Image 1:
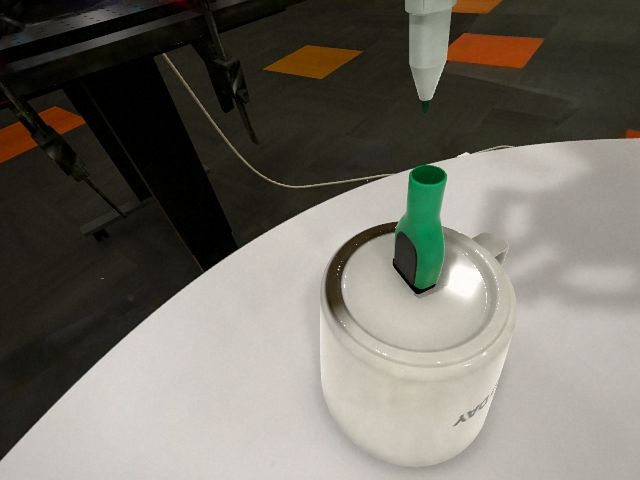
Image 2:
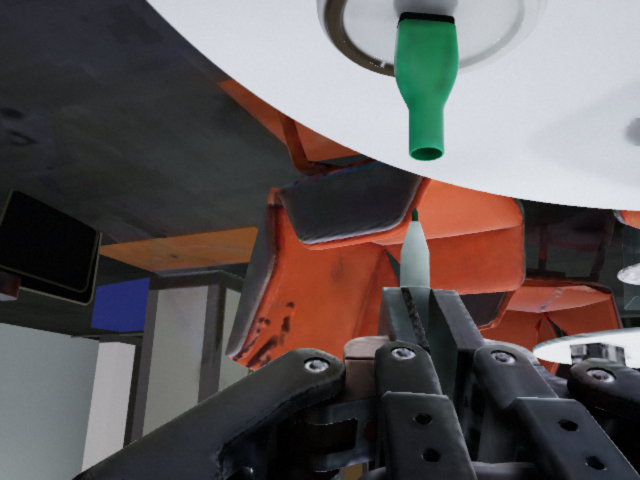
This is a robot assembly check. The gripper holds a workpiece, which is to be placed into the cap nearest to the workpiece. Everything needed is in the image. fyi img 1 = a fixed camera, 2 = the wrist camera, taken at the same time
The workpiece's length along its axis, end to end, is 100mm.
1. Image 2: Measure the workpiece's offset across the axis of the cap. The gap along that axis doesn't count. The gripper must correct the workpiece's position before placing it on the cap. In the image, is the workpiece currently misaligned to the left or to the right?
To the left

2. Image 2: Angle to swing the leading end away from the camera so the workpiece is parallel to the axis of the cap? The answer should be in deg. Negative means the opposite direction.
5

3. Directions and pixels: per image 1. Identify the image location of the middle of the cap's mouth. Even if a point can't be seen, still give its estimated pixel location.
(428, 174)

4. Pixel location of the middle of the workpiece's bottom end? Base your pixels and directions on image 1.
(424, 116)

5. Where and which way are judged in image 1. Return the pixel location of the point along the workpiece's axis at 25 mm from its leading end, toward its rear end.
(430, 5)

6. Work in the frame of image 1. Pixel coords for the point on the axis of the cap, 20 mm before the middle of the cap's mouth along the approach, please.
(437, 108)

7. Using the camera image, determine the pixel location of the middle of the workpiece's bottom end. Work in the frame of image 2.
(415, 205)

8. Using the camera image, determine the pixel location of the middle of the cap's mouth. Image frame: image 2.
(426, 154)

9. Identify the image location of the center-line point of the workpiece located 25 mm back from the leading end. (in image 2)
(414, 289)

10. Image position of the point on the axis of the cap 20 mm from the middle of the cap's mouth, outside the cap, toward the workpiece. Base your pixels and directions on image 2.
(427, 215)

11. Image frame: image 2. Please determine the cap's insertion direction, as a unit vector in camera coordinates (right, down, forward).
[0.04, -0.96, 0.29]

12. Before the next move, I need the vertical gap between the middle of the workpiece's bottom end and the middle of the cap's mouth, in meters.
0.0168 m

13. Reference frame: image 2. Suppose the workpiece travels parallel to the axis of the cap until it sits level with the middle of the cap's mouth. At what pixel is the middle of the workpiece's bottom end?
(414, 154)

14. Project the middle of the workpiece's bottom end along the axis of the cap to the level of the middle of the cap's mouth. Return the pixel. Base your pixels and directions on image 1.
(418, 169)

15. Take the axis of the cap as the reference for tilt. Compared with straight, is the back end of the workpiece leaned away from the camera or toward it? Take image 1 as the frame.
Toward the camera
